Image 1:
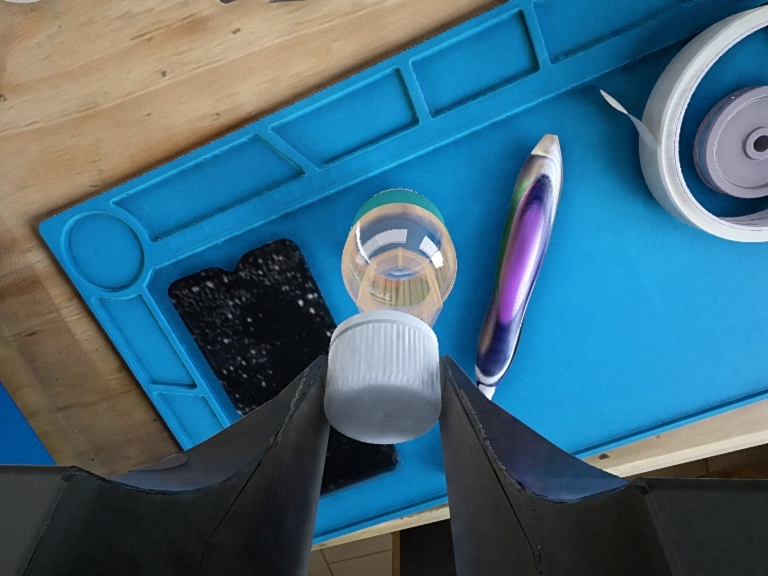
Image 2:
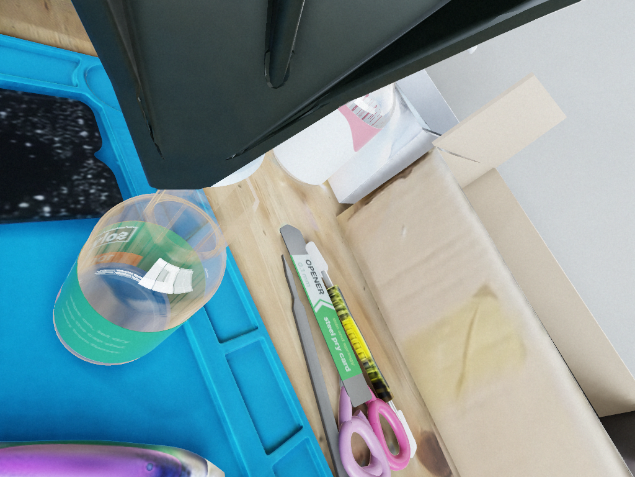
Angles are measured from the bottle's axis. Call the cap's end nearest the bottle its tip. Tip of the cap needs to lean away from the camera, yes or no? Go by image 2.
No

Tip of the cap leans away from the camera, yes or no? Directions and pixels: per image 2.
Yes

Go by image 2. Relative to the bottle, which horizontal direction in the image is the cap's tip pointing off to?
Right

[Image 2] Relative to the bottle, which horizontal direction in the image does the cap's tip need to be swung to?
Left

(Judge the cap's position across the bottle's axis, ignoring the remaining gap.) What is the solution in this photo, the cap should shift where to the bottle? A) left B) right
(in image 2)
B
